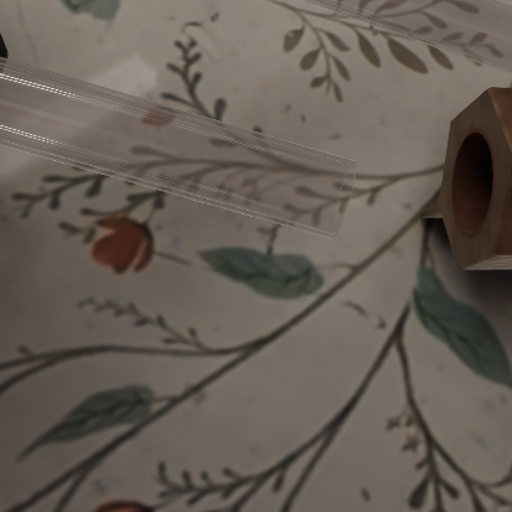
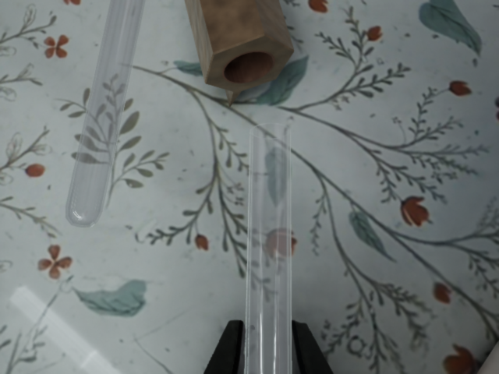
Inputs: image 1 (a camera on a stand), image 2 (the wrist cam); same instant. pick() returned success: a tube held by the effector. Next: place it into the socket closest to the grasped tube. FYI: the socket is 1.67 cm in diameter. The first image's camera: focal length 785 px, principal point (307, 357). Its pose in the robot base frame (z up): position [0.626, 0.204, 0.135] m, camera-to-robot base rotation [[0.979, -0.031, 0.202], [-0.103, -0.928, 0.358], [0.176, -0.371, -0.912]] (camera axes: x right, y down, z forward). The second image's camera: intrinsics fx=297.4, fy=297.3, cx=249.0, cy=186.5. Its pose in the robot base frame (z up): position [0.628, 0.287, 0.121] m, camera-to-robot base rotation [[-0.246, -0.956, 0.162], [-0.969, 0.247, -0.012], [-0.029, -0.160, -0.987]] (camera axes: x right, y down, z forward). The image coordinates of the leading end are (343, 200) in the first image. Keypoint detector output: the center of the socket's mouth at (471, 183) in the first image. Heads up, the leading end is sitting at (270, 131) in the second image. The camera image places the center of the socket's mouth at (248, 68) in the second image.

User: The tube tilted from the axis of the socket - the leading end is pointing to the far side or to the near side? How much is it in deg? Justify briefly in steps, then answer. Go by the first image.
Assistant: If it were straight, the tube would be seen about 76° from end-on
It's seen about 81° from end-on
Its back end leans 81 - 76 = 5° to the far side, so its leading end points to the near side
=> 5° to the near side
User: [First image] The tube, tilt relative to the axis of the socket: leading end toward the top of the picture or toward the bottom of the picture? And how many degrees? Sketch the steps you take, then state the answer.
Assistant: Leading end at (343, 200)
50 mm back along its center line: (41, 113)
If it were straight, that would be at (29, 197)
The difference has a component of 85.5 px toward the top of the picture
At about 6.64 px/mm, that's 85.5 / 6.64 = 12.9 mm
Its back end leans asin(12.9 / 50) = 15° that way, so its leading end points toward the bottom of the picture
=> 15° down
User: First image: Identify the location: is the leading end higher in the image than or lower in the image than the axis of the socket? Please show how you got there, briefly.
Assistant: Leading end at (343, 200), socket at (471, 183)
Gap along the axis ≈ 22.0 mm
Pushed straight in, it lands at (466, 201)
Its miss has a component of 18.4 px toward the bottom of the picture
Scale that way ≈ 5.97 px/mm
Offset = 18.4 / 5.97 = 3.1 mm
=> lower
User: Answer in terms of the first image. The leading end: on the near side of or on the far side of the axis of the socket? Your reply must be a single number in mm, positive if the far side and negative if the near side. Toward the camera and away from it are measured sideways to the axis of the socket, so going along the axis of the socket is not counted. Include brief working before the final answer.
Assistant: The first image: leading end at (343, 200), socket at (471, 183)
The second image: leading end at (270, 131), socket at (248, 68)
Let g be the gap along the axis, d the offset away from the first image's camera, and s the offset downward in the first image
s ≈ 3.1 mm
In the first image it looks 20.8 mm out along the axis: 0.92 g + 0.4 d = 20.8
In the second image it looks 1.3 mm across the axis (right is positive): -0.65 d + 0.76 s = 1.3
Solving: g = 21.9 mm, d = 1.6 mm
=> 1.6
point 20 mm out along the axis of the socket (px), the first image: (357, 181)
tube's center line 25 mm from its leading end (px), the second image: (269, 206)
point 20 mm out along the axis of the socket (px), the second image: (263, 123)
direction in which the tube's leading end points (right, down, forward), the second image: [0.02, -0.97, 0.22]
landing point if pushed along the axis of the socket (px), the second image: (253, 72)
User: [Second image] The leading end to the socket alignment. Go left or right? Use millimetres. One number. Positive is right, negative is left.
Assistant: -1.3
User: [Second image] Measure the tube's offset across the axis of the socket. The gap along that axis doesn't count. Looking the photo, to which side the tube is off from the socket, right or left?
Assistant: Right
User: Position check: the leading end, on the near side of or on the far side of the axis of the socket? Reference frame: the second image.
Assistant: far side
